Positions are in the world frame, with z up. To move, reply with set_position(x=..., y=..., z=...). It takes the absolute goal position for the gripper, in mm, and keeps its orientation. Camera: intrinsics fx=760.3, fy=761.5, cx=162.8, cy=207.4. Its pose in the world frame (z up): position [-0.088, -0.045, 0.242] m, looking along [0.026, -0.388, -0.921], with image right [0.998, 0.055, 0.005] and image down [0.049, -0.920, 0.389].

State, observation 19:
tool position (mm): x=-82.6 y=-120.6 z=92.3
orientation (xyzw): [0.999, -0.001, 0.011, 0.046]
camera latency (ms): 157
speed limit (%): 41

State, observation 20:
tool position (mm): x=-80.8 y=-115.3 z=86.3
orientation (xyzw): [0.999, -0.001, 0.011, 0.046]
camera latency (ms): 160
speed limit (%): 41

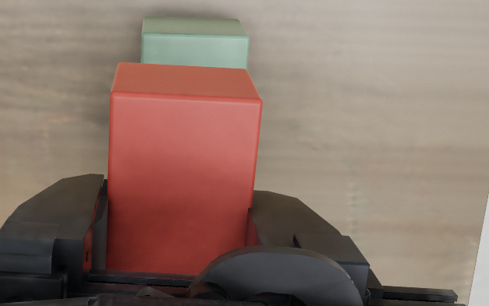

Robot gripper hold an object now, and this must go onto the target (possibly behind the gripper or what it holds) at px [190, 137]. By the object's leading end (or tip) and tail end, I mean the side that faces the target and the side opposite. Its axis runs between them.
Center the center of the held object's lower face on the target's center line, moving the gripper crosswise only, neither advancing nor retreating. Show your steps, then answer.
Now at x=-80.8 y=-115.3 z=86.3
Move by x=5.3 y=0.7 z=0.0
x: -80.8 + 5.3 = -75.5
y: -115.3 + 0.7 = -114.6
z: 86.3 + 0.0 = 86.3
=> set_position(x=-75.5, y=-114.6, z=86.3)
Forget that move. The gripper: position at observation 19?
x=-82.6 y=-120.6 z=92.3
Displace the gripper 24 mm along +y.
set_position(x=-80.8, y=-91.3, z=86.3)
